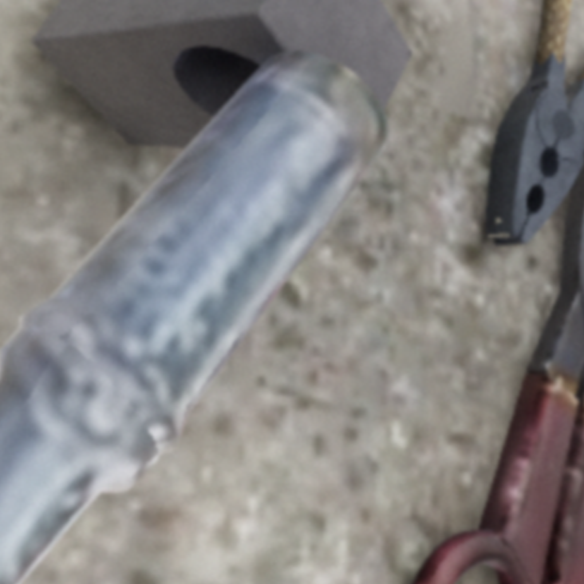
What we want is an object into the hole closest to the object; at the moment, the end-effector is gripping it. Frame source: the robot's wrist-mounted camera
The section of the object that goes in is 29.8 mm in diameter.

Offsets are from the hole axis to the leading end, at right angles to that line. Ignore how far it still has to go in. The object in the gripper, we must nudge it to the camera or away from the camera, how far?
Away from the camera, 16 mm.
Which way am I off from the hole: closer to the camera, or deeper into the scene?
Closer to the camera.
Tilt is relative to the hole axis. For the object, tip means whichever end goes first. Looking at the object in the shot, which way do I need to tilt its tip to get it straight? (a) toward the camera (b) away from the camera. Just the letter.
a
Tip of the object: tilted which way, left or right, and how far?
9° to the right
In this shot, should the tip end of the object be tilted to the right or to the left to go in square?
It should be tilted to the left.
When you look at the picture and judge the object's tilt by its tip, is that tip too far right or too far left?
The tip is too far right.
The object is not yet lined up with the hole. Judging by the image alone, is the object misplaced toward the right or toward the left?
Toward the right
